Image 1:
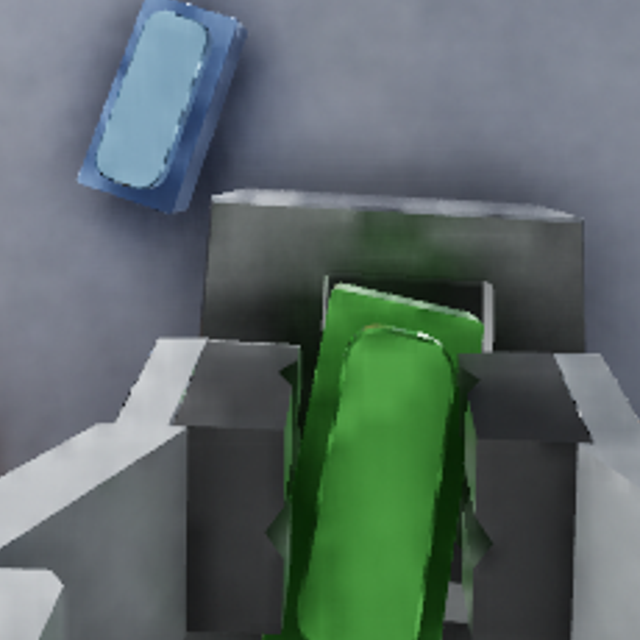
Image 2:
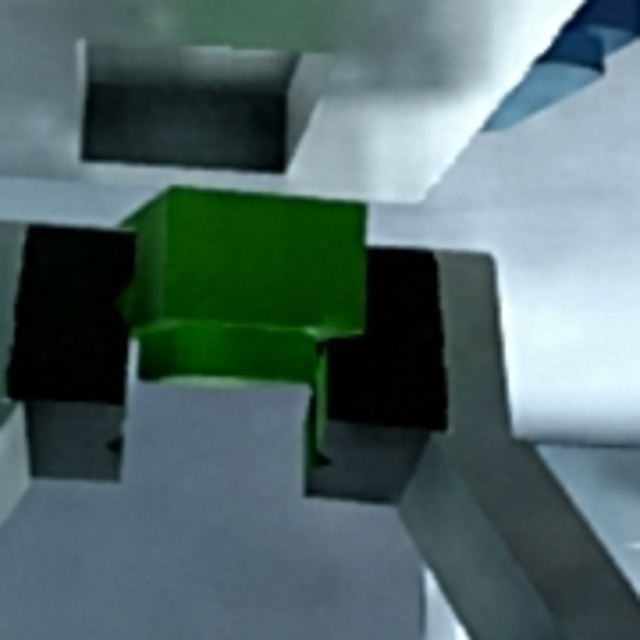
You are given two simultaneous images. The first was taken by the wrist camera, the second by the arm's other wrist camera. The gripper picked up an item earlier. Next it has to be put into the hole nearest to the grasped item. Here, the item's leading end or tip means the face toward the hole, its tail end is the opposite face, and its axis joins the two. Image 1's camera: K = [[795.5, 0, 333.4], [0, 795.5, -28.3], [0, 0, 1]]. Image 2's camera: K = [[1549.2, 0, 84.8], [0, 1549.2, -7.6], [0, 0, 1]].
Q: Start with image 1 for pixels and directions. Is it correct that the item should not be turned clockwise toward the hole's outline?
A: Yes
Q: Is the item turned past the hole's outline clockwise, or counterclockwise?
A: clockwise
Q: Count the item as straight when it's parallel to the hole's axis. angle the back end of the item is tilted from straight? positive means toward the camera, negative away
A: +6.0°
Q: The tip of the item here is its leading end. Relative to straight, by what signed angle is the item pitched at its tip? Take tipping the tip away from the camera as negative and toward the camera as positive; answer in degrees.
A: -6.0°
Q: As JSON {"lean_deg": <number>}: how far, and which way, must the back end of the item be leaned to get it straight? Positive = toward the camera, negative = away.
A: {"lean_deg": -6.0}
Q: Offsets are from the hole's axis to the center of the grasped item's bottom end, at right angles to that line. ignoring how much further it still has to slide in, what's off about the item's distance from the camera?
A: it's too close
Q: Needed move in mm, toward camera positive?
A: -2 mm
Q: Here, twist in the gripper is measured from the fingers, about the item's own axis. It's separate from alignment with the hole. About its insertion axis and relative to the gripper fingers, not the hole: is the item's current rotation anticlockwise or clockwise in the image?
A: clockwise
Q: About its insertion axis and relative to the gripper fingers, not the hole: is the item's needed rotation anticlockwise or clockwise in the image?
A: anticlockwise
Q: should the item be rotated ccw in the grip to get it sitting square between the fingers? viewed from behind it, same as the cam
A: yes
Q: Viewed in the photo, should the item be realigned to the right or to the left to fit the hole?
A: Right
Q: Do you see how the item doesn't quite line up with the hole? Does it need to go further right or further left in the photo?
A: It needs to go further right.
